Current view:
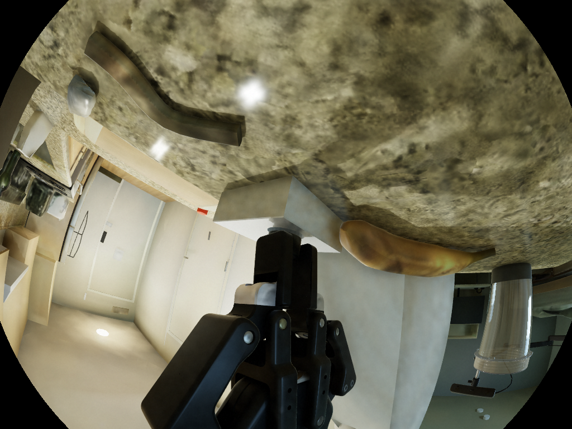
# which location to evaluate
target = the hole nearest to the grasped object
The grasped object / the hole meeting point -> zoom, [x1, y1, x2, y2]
[240, 180, 340, 280]
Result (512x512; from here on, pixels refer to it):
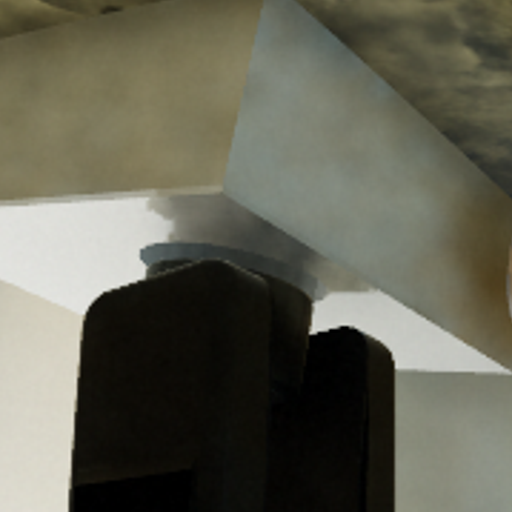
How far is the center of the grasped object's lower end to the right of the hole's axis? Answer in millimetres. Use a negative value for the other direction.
0.0
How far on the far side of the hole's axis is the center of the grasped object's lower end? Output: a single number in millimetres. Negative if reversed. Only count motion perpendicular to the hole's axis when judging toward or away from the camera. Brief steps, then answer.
Leading end at (230, 286), hole at (232, 275)
Gap along the axis ≈ 3.3 mm
Pushed straight in, it lands at (236, 259)
Its miss has a component of 16.5 px to the near side
Scale that way ≈ 2.17 px/mm
Offset = 16.5 / 2.17 = 7.6 mm
=> -7.6
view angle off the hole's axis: 75 degrees
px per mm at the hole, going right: 8.2
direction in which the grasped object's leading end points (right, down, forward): [0.20, -0.92, 0.34]
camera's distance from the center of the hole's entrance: 13.2 cm
